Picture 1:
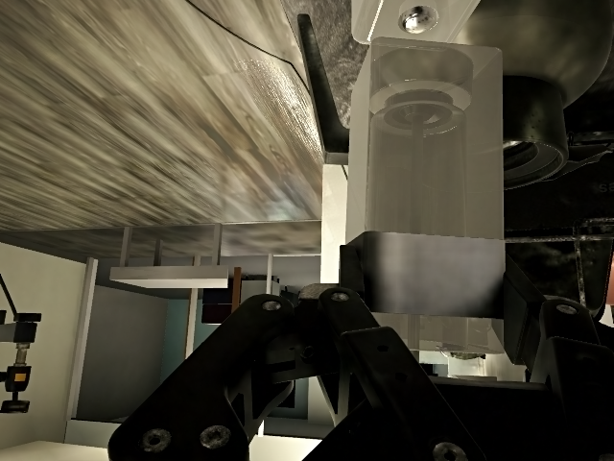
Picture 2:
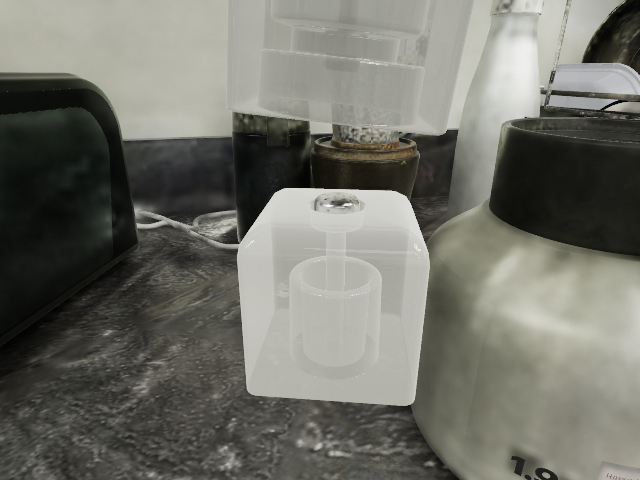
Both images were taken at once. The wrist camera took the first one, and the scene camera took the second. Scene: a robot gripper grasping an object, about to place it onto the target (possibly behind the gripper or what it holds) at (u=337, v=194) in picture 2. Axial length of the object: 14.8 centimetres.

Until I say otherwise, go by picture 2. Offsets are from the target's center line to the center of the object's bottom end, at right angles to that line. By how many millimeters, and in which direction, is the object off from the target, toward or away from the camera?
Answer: 0.7 mm toward the camera

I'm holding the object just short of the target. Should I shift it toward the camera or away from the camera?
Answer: I should shift it away from the camera.

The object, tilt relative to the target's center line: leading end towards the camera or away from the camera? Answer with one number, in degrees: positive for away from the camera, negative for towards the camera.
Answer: +1

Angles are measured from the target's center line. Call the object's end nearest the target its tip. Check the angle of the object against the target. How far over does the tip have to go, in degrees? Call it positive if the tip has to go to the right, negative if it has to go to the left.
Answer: +6°

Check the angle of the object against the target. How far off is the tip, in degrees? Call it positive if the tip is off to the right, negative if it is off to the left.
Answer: -6°
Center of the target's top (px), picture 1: [418, 26]
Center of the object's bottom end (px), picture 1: [418, 73]
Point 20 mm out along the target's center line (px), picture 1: [419, 69]
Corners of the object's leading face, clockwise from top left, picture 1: [373, 34], [505, 46], [453, 103], [350, 94]
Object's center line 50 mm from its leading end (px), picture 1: [416, 196]
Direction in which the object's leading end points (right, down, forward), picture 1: [0.05, -0.99, 0.15]
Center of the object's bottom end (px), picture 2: [336, 111]
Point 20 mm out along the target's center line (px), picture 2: [338, 120]
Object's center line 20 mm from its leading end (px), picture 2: [347, 25]
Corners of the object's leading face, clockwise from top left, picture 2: [222, 111], [262, 94], [414, 111], [448, 138]
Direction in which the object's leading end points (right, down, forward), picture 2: [-0.11, 0.91, 0.40]
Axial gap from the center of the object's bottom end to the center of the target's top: 22.2 mm
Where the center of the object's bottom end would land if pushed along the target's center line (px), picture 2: [335, 195]
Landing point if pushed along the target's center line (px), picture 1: [416, 25]
